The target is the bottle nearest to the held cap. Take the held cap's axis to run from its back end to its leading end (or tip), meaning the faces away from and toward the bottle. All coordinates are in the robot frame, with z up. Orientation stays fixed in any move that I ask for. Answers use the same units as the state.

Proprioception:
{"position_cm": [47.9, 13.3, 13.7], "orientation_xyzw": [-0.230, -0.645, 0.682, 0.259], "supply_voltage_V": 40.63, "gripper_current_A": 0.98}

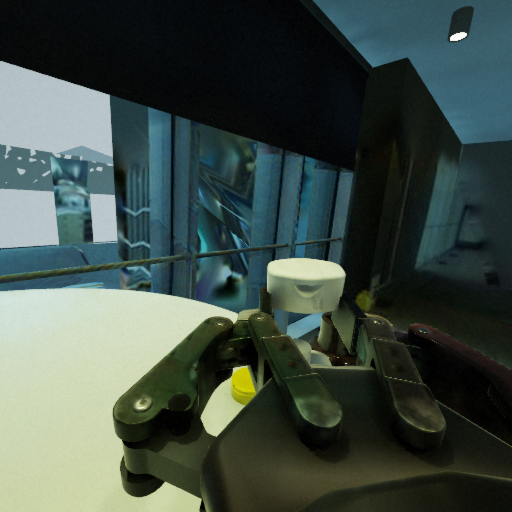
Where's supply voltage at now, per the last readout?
40.63 V

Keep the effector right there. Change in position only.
[0.0, 0.0, 0.0]
